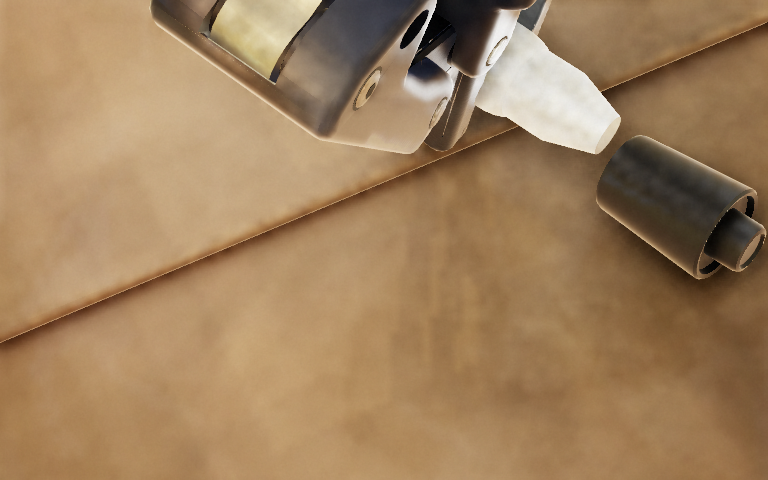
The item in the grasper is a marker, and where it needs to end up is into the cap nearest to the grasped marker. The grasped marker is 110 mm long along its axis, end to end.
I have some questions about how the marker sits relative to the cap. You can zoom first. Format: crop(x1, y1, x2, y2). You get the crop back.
crop(460, 30, 710, 280)
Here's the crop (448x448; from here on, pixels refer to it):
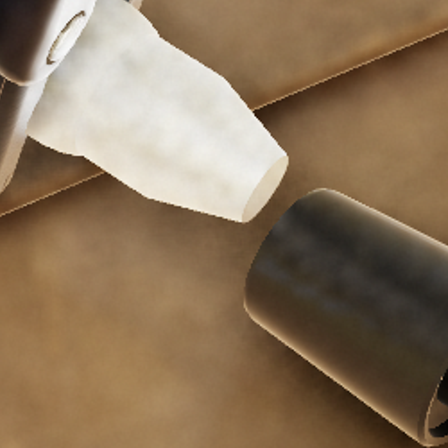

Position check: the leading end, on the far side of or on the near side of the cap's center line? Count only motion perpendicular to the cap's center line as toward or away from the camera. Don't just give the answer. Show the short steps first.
Leading end at [265, 189], cap at [291, 254]
Gap along the axis ≈ 5.1 mm
Pushed straight in, it lands at [304, 213]
Its miss has a component of 11.0 px to the near side
Scale that way ≈ 3.85 px/mm
Offset = 11.0 / 3.85 = 2.9 mm
=> near side

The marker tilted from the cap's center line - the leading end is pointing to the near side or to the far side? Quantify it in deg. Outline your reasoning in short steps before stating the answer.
Leading end at [265, 189]
20 mm back along its center line: [106, 87]
If it were straight, that would be at [115, 99]
The difference has a component of 16.9 px to the near side
At about 4.53 px/mm, that's 16.9 / 4.53 = 3.7 mm
Its back end leans asin(3.7 / 20) = 11° that way, so its leading end points to the far side
=> 11 degrees to the far side
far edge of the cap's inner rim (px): [315, 267]
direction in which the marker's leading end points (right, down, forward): [0.77, 0.55, -0.32]
